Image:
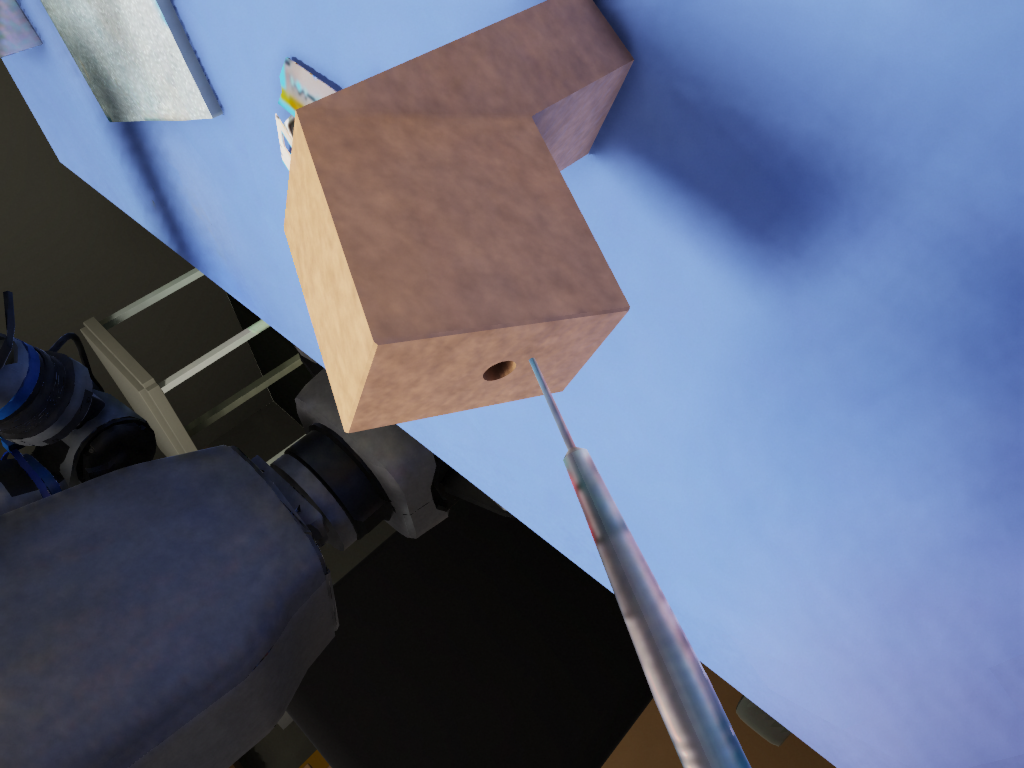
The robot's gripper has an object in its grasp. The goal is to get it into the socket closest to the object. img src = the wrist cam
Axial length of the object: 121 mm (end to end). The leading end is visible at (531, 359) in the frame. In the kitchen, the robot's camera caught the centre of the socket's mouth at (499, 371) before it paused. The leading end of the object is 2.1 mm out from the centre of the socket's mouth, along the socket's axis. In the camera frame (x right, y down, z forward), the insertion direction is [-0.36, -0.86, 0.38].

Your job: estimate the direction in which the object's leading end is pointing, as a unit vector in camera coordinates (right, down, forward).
[-0.37, -0.85, 0.38]

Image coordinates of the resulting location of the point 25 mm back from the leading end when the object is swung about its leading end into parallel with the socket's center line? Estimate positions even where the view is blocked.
(587, 486)

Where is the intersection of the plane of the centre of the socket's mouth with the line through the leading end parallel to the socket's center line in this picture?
(527, 349)

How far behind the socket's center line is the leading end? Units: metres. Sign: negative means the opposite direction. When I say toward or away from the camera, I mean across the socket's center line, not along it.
-0.0039

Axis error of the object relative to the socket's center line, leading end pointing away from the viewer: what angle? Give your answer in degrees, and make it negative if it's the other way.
0

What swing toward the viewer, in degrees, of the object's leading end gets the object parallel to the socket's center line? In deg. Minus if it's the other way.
0

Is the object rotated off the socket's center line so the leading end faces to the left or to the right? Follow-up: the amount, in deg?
Left, 1°
